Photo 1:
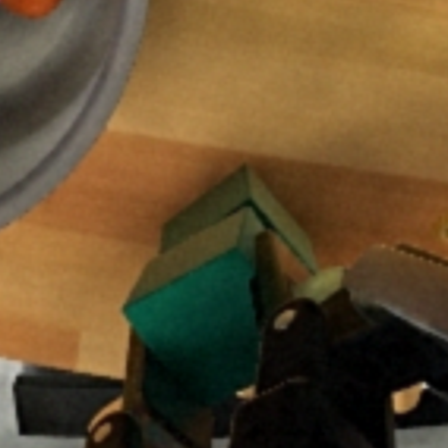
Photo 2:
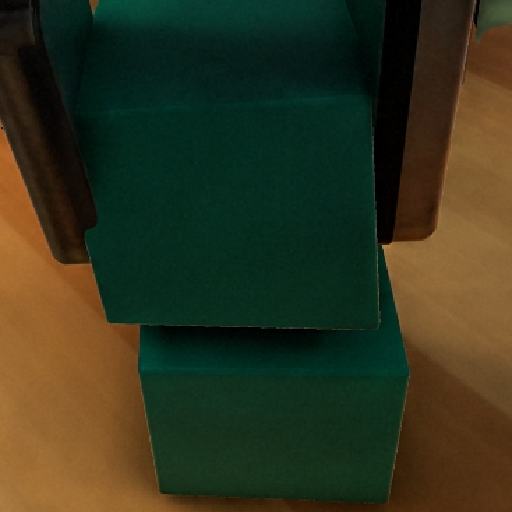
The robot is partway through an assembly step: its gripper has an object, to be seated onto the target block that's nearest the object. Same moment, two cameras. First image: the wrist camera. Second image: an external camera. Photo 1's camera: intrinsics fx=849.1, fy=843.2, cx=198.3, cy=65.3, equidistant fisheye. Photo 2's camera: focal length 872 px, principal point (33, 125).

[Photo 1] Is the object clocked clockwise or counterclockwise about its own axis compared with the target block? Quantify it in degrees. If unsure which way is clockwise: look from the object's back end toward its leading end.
clockwise, 5°
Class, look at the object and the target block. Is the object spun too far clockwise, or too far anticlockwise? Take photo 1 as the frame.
clockwise
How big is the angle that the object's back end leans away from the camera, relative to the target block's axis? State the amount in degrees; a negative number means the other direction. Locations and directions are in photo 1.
-3
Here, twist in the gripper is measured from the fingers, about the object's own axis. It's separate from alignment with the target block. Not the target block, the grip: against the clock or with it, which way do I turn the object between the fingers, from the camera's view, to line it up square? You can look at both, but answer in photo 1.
against
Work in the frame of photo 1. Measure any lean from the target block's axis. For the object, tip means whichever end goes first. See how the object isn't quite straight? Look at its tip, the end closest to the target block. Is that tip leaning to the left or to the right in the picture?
Right
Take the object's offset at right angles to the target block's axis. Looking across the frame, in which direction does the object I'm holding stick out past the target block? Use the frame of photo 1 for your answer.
To the left.
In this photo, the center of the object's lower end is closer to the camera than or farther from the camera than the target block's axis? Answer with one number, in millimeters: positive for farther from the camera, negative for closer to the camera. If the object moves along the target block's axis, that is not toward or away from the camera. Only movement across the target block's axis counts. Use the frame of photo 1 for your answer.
-0.3
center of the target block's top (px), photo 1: (240, 276)
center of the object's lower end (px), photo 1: (230, 282)
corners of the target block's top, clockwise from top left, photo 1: (155, 266), (251, 197), (323, 283), (228, 348)
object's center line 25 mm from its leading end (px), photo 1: (217, 326)
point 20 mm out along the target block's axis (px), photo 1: (243, 312)
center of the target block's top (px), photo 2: (261, 269)
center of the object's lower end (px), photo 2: (244, 238)
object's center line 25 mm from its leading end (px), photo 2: (219, 62)
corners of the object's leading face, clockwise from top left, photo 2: (144, 169), (366, 161), (380, 333), (105, 326)
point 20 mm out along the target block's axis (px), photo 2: (259, 149)
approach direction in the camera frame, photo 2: [0.18, 0.75, 0.63]
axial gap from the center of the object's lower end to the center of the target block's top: 3.9 mm
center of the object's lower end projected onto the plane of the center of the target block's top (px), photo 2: (245, 259)
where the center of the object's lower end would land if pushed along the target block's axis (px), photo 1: (229, 275)
